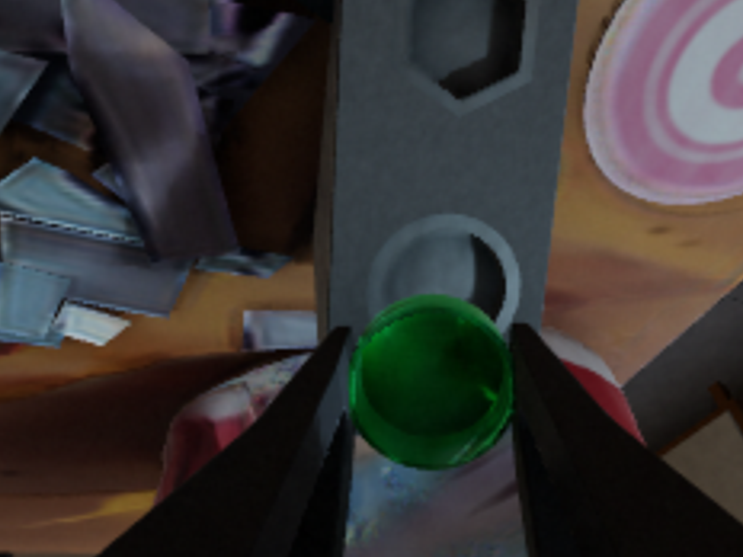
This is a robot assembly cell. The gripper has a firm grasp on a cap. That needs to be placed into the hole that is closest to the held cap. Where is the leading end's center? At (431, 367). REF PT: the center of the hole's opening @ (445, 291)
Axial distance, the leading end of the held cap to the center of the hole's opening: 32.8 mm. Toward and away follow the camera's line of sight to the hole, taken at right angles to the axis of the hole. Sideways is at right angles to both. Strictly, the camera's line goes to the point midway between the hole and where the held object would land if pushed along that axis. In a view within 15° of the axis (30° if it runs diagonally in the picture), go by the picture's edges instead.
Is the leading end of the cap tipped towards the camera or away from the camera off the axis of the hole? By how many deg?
8° away

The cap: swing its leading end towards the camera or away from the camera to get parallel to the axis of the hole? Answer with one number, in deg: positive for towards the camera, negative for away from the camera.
8

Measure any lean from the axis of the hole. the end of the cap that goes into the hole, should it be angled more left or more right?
left

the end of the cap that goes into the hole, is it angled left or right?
right

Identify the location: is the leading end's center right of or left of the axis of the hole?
left

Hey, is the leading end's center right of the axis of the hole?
no

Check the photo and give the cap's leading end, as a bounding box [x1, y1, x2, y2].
[354, 292, 509, 440]

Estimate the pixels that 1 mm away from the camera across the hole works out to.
3.9

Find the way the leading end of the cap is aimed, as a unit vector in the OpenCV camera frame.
[0.00, -0.16, 0.99]

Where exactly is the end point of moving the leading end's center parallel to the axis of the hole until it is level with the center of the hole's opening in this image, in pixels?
(406, 313)

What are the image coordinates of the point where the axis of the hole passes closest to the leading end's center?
(481, 339)
